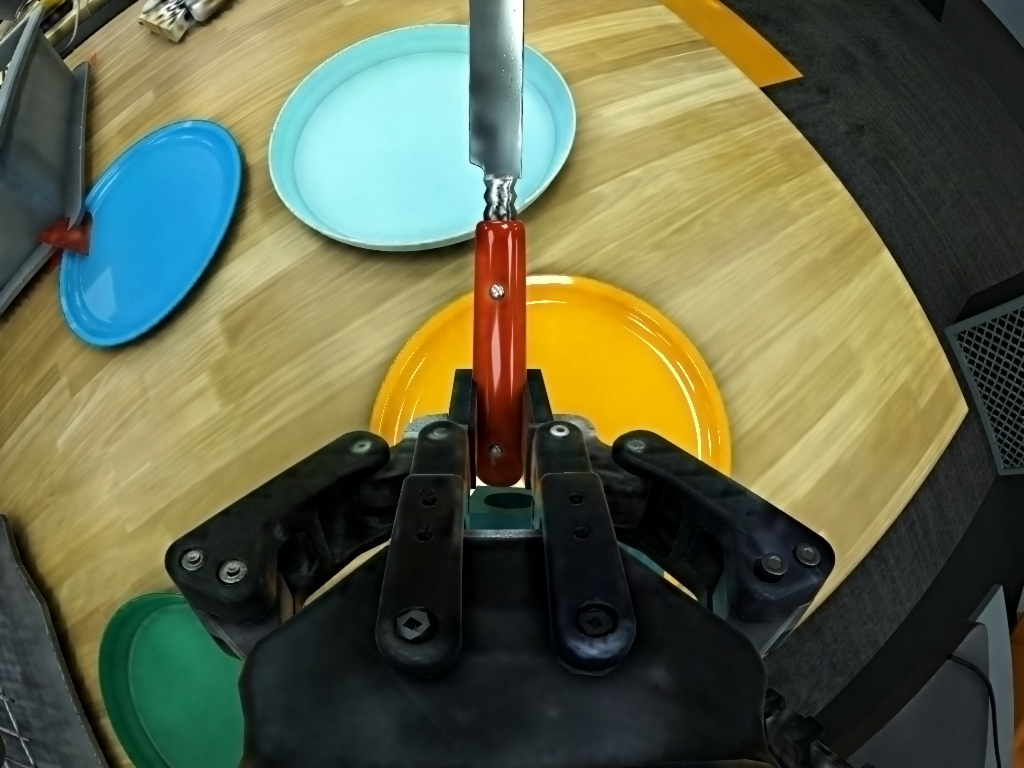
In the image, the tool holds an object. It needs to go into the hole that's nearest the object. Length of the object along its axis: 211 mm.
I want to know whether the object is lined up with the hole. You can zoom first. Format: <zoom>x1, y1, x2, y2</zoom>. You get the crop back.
<zoom>370, 340, 590, 560</zoom>
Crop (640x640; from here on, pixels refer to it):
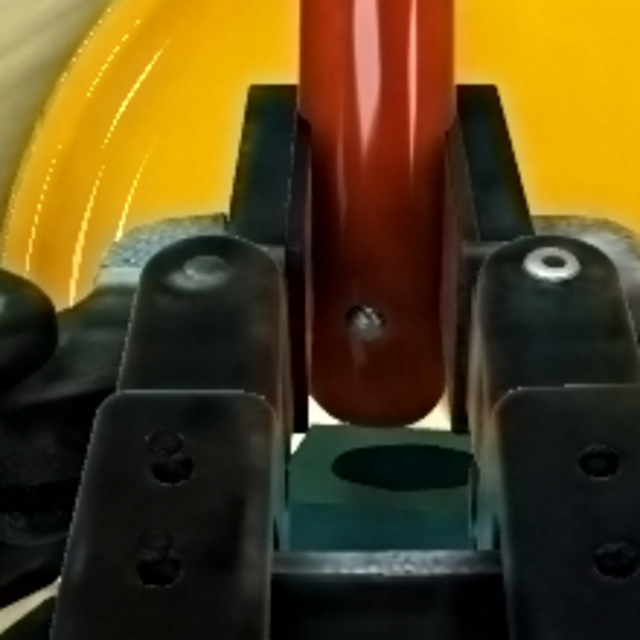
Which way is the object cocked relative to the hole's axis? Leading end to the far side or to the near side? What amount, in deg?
13° to the far side
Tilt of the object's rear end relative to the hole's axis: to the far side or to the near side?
near side
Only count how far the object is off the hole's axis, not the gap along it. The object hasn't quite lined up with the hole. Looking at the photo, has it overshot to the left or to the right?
It has overshot to the left.
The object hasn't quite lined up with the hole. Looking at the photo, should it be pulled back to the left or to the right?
It should be pulled back to the right.
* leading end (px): [376, 420]
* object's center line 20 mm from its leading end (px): [375, 270]
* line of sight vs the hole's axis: 68°
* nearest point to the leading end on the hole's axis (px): [409, 419]
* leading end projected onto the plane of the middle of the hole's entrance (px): [377, 466]
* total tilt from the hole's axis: 13°
